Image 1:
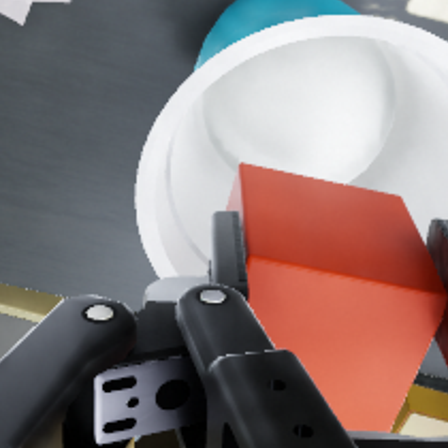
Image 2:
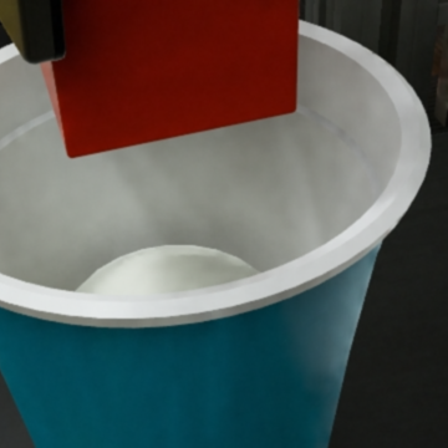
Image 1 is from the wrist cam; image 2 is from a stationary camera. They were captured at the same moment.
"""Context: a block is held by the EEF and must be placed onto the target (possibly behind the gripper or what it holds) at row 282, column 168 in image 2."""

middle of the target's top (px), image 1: (309, 139)
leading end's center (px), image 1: (297, 247)
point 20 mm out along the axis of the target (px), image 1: (318, 167)
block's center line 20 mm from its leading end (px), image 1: (306, 292)
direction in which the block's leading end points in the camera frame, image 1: [0.02, -0.43, 0.90]
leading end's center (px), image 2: (156, 81)
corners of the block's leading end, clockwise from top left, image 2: (36, 54), (227, 17), (298, 113), (68, 161)
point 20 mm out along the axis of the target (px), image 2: (160, 211)
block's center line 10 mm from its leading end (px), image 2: (152, 37)
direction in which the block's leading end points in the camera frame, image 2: [0.11, 0.78, 0.62]
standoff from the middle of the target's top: 41.3 mm
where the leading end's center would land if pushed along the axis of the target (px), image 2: (171, 236)
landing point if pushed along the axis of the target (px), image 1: (282, 177)
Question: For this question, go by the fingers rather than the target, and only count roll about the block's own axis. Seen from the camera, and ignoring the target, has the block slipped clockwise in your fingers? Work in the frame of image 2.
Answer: Yes
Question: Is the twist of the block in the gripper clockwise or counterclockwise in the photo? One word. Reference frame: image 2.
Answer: clockwise
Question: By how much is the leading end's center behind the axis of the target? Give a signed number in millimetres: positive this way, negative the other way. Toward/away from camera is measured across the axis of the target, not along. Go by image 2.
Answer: 15.5
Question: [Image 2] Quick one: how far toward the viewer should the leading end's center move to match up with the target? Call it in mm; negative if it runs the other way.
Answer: 15.5
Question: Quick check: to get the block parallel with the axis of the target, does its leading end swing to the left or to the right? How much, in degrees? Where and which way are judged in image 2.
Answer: 0°
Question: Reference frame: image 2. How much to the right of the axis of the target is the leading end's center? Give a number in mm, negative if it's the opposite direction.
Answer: 1.8
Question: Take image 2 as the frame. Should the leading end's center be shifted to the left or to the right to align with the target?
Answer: left
